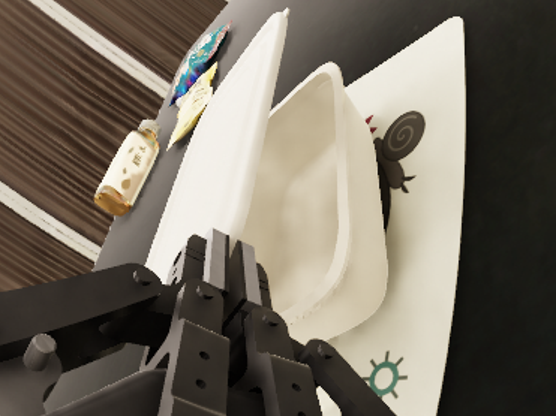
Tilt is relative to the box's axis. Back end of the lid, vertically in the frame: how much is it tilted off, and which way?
7°, down
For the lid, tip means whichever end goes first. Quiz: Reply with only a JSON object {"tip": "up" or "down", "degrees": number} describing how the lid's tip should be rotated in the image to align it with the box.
{"tip": "down", "degrees": 7}
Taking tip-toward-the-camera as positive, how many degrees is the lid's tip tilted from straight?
5 degrees
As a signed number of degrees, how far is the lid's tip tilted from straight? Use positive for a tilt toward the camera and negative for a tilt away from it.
+5°
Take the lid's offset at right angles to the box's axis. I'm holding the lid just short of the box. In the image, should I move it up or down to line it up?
up
